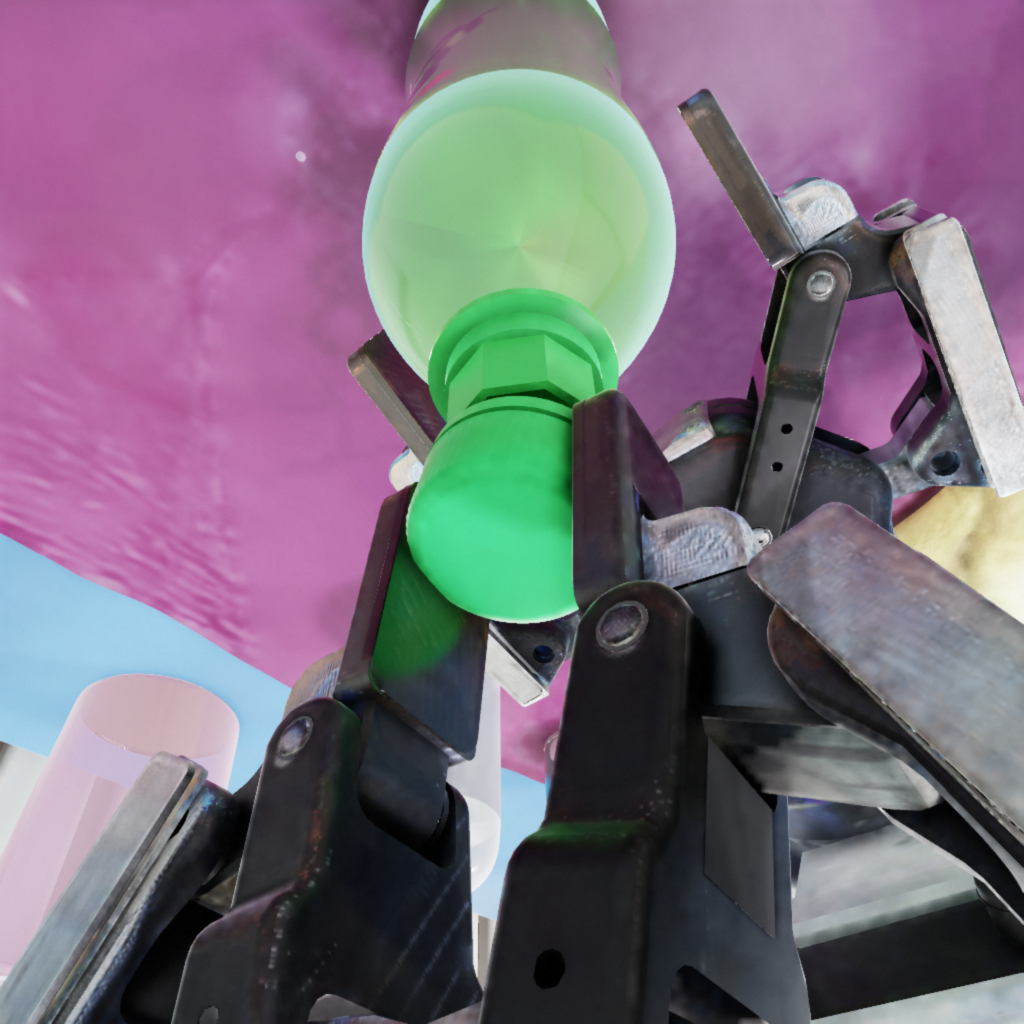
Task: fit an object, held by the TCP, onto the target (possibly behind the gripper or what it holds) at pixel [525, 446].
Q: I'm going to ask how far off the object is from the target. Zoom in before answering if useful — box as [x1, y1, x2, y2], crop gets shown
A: [370, 330, 690, 650]
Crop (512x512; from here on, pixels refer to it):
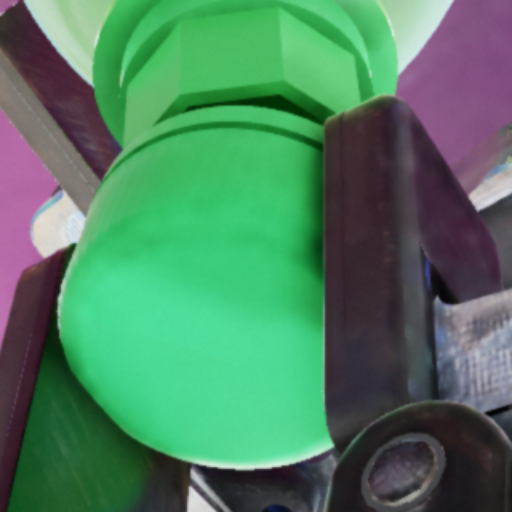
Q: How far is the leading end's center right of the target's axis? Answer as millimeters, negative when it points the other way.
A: -0.3
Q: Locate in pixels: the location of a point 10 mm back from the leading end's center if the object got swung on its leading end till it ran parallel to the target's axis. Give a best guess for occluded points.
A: (250, 319)
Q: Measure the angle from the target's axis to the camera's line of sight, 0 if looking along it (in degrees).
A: 39
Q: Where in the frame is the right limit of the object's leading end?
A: (407, 251)
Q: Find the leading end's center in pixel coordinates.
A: (247, 243)
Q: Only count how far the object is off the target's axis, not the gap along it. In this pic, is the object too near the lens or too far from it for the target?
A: Too far
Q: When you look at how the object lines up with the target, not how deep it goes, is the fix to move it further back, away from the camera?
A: No
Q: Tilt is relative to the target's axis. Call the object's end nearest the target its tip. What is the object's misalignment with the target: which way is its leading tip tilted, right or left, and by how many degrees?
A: Right, 9 degrees
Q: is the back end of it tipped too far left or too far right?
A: left
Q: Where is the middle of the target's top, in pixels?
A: (249, 186)
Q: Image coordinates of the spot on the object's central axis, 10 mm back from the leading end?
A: (232, 309)
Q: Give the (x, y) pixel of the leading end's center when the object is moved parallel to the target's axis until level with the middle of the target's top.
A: (246, 207)
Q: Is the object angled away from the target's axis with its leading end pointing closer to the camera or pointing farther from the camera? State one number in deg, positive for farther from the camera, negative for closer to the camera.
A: 6
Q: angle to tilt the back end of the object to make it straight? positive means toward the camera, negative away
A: -6°
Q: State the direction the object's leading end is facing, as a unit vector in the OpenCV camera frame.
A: [0.15, -0.61, 0.78]
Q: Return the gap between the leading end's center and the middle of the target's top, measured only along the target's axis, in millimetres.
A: 5.2
